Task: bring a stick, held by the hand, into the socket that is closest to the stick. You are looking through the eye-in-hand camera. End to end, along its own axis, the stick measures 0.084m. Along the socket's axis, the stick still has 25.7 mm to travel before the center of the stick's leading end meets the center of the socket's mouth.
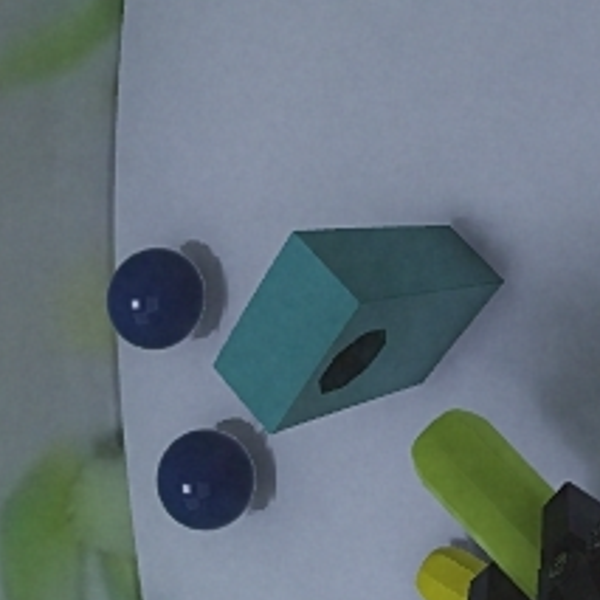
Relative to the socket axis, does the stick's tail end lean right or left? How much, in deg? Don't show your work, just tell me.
1° right

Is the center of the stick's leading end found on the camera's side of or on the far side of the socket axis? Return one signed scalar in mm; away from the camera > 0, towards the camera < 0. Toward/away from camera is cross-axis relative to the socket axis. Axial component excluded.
-3.5

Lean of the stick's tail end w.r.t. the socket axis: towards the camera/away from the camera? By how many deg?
0°
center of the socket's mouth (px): [353, 361]
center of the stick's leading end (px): [433, 430]
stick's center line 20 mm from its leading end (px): [495, 495]
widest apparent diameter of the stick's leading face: 70 px
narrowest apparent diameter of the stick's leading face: 16 px
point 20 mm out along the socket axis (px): [409, 423]
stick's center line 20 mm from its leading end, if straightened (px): [494, 496]
